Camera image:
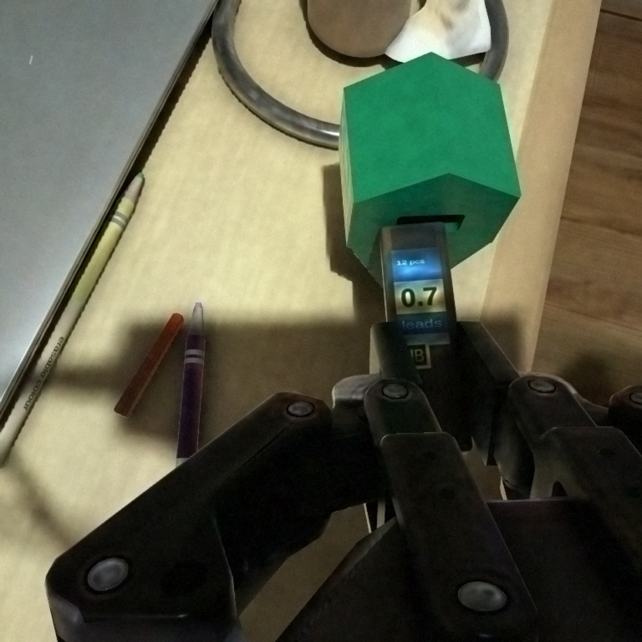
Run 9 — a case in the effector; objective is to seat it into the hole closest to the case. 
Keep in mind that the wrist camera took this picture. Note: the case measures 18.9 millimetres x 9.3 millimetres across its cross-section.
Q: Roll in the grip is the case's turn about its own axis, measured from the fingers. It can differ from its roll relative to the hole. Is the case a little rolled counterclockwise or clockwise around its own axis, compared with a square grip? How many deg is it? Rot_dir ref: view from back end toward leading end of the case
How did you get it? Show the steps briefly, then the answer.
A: Across its leading end, its midline runs from (379, 232) to (443, 227)
Square in the fingers, that would run from (379, 230) to (443, 228)
So it's rolled about 6° counterclockwise
Answer: 6° counterclockwise

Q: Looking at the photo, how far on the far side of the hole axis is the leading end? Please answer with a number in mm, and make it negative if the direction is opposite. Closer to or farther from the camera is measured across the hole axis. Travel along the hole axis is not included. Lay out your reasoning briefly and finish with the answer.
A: Leading end at (411, 229), hole at (428, 224)
Gap along the axis ≈ 0.8 mm
Pushed straight in, it lands at (411, 227)
Its miss has a component of 0.2 px away from the camera
Scale that way ≈ 1.62 px/mm
Offset = 0.2 / 1.62 = 0.1 mm
Answer: +0.1

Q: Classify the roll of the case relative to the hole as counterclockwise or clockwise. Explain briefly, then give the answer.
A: Across its leading end, its midline runs from (379, 232) to (443, 227)
Matched to the hole, that would run from (379, 230) to (443, 228)
So it's rolled about 7° counterclockwise
Answer: Counterclockwise

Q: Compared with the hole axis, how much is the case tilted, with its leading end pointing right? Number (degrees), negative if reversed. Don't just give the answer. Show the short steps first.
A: Leading end at (411, 229)
50 mm back along its center line: (428, 396)
If it were straight, that would be at (431, 395)
The difference has a component of 3.2 px left
At about 3.8 px/mm, that's 3.2 / 3.8 = 0.8 mm
Its back end leans asin(0.8 / 50) = 1° that way, so its leading end points right
Answer: +1
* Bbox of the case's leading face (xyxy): [379, 219, 445, 239]
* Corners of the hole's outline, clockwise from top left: (398, 216), (466, 214), (457, 231), (392, 233)
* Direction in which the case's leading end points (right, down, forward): [-0.04, -0.94, 0.34]
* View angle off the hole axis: 62°
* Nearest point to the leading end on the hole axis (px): (429, 226)
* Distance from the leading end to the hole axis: 5.2 mm
